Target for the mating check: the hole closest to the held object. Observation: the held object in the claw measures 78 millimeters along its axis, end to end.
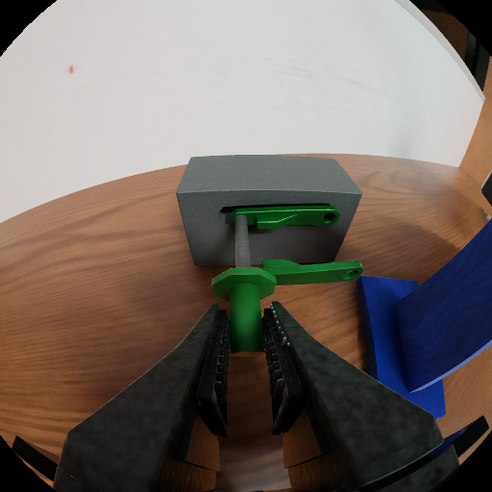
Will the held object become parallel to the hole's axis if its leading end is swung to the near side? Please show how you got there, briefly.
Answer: If it were straight, the held object would be seen about 40° from end-on
It's seen about 45° from end-on
Its back end leans 45 - 40 = 5° to the far side, so its leading end points to the near side
Answer: no
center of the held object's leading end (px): (287,213)
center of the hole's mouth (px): (277,214)
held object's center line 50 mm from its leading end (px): (305,287)
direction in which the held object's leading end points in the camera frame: [-0.05, -0.78, 0.62]
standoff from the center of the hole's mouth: 1.3 mm
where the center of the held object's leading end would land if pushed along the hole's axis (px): (287,212)
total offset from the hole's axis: 6.1 mm
